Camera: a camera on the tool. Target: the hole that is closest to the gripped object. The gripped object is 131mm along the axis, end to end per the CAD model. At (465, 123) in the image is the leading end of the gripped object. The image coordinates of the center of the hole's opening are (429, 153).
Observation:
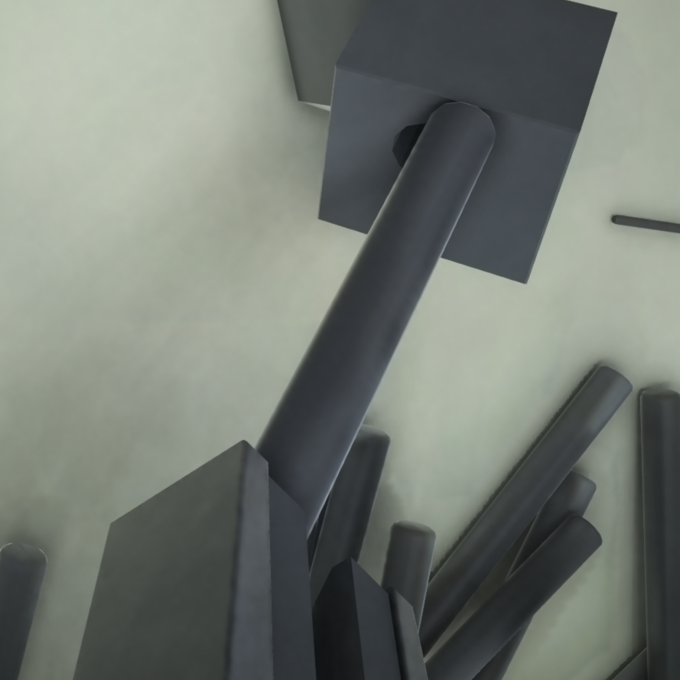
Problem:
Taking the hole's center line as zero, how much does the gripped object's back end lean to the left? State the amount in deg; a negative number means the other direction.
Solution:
2.8

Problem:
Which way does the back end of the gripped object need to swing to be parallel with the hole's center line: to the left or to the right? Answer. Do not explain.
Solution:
Right

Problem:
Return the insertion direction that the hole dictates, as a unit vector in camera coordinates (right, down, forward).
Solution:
[0.41, -0.69, 0.60]

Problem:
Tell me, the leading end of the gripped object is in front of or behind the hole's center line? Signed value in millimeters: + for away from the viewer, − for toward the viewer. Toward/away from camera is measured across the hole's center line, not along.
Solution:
-10.7

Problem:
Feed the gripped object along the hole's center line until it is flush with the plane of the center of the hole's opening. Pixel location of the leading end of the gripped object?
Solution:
(467, 117)

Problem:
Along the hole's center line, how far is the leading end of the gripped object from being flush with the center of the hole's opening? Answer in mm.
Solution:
1.6 mm

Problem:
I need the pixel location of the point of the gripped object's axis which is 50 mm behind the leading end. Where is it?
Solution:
(350, 352)

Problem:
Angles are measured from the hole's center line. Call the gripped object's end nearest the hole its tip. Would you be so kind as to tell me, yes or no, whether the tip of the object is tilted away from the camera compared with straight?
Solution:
No

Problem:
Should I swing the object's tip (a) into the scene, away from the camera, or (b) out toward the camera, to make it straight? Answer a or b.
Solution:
a

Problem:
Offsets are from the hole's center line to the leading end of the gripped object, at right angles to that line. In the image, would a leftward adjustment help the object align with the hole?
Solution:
Yes
